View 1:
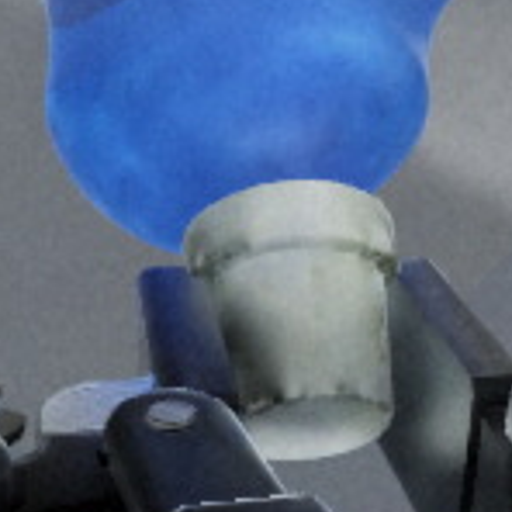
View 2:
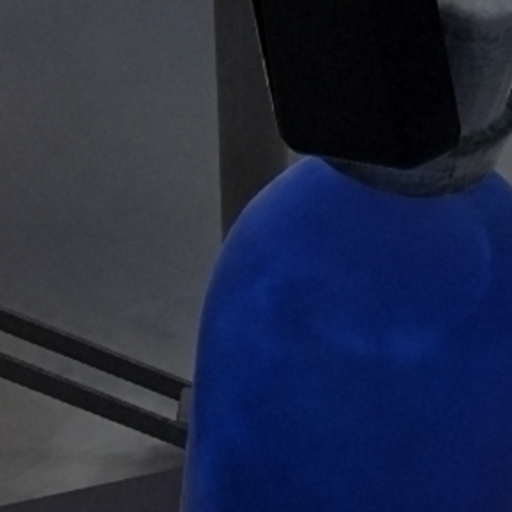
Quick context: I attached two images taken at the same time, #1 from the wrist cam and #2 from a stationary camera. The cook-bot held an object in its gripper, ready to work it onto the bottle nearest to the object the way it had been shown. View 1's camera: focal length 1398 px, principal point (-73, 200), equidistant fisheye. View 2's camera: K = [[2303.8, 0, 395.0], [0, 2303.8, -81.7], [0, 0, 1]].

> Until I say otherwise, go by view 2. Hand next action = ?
Swing the object's tail end 14° left and 2° to the far side, pivoting on its leading end. Move the object 7 mm to the near side. Then push it straight on.
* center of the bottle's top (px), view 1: (242, 210)
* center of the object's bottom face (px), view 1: (286, 236)
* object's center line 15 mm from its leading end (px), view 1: (299, 350)
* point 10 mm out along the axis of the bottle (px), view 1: (238, 271)
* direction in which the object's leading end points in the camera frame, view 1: [0.03, -0.85, 0.53]
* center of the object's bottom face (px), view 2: (395, 110)
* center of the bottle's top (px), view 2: (382, 204)
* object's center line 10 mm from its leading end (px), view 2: (420, 48)
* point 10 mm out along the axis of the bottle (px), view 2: (384, 138)
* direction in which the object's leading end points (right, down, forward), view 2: [-0.27, 0.72, 0.64]
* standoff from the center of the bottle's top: 8 mm
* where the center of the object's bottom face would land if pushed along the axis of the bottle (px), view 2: (393, 160)
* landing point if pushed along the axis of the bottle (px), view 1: (288, 190)
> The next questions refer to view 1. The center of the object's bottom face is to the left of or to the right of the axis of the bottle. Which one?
right
